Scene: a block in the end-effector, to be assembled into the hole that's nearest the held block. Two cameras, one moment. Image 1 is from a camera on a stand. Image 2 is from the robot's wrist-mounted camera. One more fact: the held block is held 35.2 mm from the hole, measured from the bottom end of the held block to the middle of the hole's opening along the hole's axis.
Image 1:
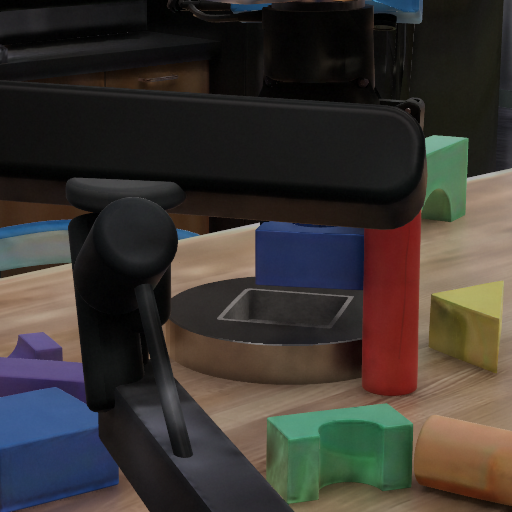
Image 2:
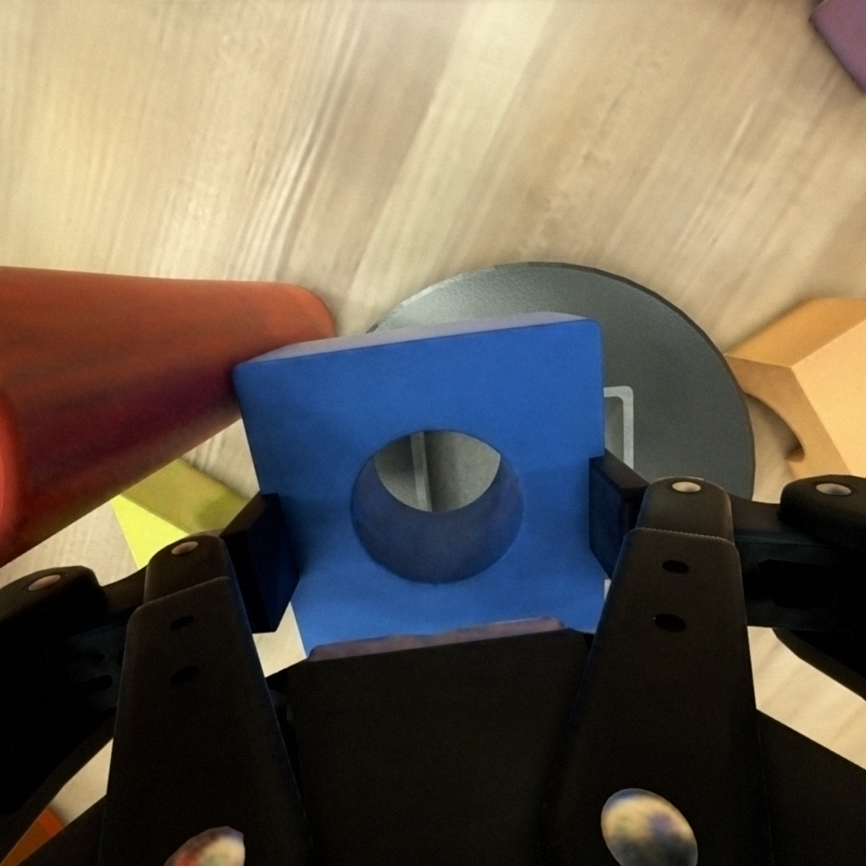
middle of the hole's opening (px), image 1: [286, 307]
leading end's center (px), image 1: [319, 275]
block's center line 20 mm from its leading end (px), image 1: [319, 247]
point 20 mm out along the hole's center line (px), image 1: [286, 280]
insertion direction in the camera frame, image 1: [-0.01, 0.97, 0.26]
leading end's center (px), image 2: [435, 453]
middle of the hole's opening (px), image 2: [524, 500]
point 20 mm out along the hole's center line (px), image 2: [534, 523]
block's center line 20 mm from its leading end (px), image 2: [435, 480]
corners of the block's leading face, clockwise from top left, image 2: [284, 343], [555, 307], [566, 548], [336, 574]
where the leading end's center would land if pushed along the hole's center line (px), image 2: [437, 424]
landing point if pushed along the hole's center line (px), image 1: [318, 324]
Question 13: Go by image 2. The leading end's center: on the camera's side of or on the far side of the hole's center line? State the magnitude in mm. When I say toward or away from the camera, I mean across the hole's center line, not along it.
38 mm to the camera's side
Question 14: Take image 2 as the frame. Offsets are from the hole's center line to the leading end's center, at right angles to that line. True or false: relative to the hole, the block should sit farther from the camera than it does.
True
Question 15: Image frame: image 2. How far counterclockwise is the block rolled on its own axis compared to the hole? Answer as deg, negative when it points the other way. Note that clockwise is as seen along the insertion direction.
1
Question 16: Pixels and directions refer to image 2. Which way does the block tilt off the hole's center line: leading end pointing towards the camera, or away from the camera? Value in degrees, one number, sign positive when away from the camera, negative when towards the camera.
-3
